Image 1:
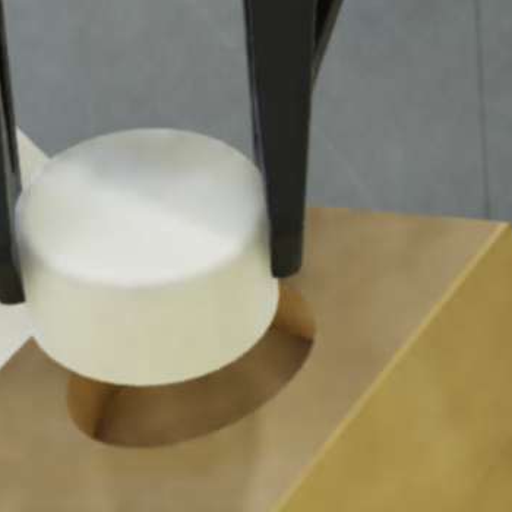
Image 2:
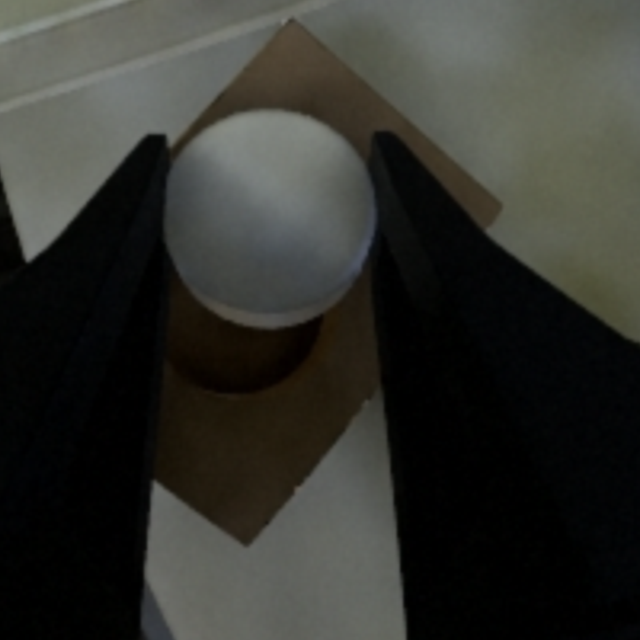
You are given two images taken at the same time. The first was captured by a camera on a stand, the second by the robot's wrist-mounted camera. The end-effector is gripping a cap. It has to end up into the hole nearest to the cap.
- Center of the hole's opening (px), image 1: (188, 358)
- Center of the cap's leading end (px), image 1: (151, 297)
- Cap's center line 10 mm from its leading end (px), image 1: (144, 233)
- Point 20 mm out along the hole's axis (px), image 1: (133, 235)
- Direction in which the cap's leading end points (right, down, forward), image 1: [0.12, 0.79, 0.60]
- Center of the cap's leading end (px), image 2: (268, 232)
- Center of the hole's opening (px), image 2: (247, 304)
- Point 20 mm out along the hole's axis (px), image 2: (279, 304)
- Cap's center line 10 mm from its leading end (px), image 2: (268, 214)
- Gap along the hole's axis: 17.5 mm
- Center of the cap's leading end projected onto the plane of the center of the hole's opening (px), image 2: (242, 240)
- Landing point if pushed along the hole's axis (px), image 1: (200, 408)
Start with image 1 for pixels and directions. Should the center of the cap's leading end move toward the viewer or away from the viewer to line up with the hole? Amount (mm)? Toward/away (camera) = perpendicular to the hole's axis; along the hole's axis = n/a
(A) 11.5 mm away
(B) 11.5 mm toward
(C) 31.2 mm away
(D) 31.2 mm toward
A
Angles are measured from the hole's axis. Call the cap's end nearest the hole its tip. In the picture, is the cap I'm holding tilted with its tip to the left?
Yes
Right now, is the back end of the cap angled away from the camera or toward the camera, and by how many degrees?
Toward the camera, 12 degrees
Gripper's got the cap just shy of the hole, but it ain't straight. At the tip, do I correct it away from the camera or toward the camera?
Toward
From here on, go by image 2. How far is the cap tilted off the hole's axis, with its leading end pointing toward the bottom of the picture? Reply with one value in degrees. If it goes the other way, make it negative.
9
